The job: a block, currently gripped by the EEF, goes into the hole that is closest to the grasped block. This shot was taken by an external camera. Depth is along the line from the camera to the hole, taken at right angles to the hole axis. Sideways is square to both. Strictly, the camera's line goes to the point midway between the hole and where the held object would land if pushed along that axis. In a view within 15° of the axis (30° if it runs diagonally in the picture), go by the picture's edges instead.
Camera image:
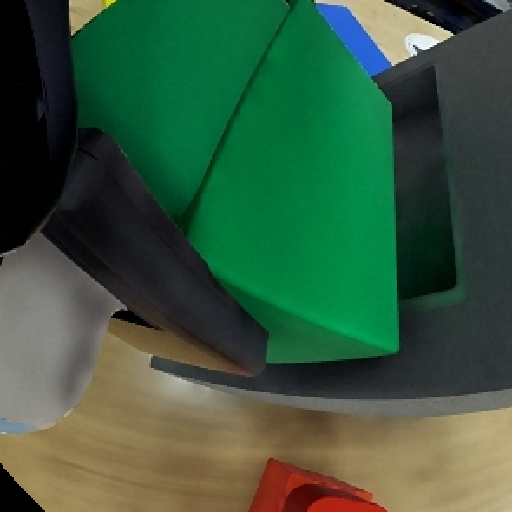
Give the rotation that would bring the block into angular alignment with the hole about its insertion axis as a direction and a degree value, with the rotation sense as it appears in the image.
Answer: clockwise 3 deg
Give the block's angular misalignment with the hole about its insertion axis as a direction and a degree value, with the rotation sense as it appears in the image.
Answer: anticlockwise 3 deg
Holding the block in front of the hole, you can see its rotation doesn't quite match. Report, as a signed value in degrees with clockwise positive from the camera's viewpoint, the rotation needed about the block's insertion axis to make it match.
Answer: +3 degrees
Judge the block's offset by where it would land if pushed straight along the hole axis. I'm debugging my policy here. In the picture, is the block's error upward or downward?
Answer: Downward
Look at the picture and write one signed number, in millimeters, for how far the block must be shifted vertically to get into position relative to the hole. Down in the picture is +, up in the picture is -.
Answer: -15.2 mm
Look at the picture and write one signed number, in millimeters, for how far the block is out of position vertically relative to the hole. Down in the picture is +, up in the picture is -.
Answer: +15.2 mm
